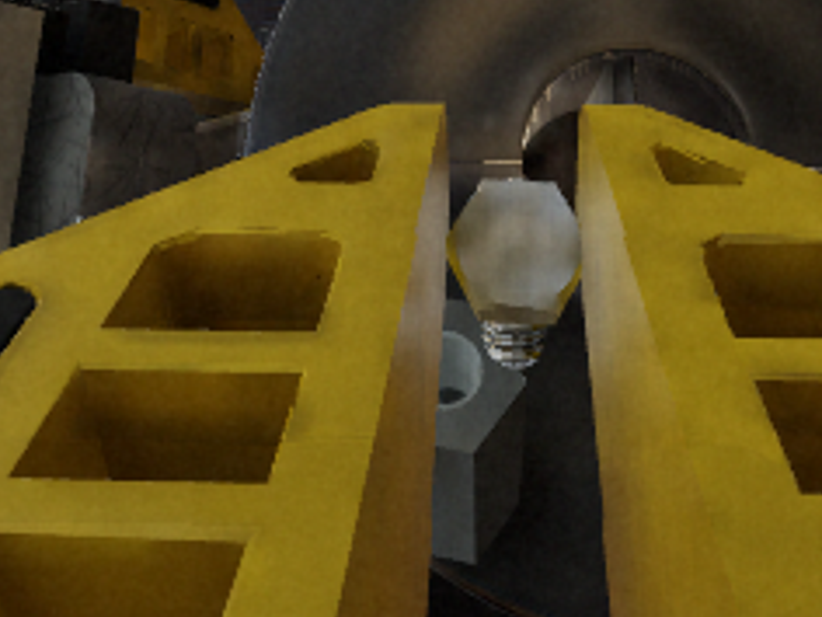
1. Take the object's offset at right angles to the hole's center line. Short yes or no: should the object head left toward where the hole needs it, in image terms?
Yes
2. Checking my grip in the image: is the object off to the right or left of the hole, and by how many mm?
Right, 6.8 mm
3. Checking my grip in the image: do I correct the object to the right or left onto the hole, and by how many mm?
Left, 6.8 mm
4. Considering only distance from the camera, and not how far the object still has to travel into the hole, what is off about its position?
It is too close to the camera
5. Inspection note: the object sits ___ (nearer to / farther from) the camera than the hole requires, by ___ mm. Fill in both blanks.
Nearer to, 3.3 mm
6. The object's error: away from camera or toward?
Toward the camera.
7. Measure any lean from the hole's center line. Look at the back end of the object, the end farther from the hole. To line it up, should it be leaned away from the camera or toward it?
Away
